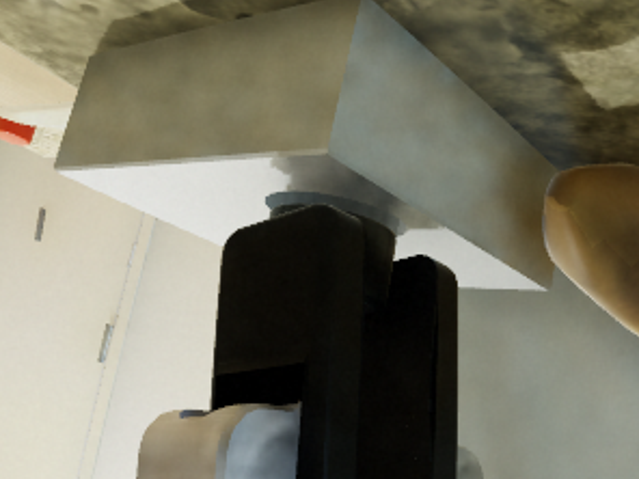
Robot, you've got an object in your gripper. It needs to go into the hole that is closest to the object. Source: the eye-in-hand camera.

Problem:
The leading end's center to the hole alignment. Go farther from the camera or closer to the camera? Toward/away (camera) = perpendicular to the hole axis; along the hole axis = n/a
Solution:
Farther
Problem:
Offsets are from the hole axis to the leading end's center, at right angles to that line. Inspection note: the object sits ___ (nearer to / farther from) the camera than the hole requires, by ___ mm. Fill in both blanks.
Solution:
Nearer to, 7.6 mm
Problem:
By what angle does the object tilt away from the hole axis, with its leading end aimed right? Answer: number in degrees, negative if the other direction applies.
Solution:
0
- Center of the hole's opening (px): (335, 216)
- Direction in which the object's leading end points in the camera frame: [0.20, -0.92, 0.34]
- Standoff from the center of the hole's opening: 3.3 mm
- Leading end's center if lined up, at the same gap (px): (331, 235)
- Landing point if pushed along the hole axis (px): (338, 204)
